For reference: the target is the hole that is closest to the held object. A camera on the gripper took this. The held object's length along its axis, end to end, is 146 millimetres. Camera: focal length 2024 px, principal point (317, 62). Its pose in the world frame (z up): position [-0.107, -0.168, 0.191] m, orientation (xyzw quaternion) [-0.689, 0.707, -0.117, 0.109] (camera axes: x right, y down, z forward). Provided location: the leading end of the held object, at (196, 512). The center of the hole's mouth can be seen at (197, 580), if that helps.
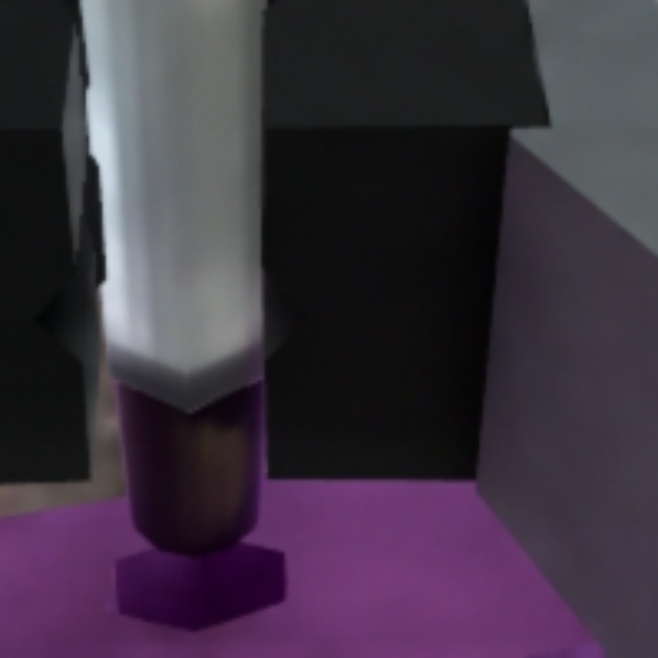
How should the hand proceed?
Tilt the held object's tail end 27 deg away from the camera, pivoting on its leading end. Then slide it straight in.
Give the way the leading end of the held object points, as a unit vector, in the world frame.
[-0.51, 0.02, -0.86]
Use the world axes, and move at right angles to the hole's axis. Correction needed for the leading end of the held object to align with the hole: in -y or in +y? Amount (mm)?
0 mm
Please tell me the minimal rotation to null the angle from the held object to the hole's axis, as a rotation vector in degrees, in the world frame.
[-2, 27, 2]
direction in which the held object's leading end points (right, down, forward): [-0.02, 0.76, 0.66]
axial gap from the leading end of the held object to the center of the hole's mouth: 4 mm
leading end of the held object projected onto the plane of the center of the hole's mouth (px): (200, 579)
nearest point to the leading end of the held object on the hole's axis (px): (193, 514)
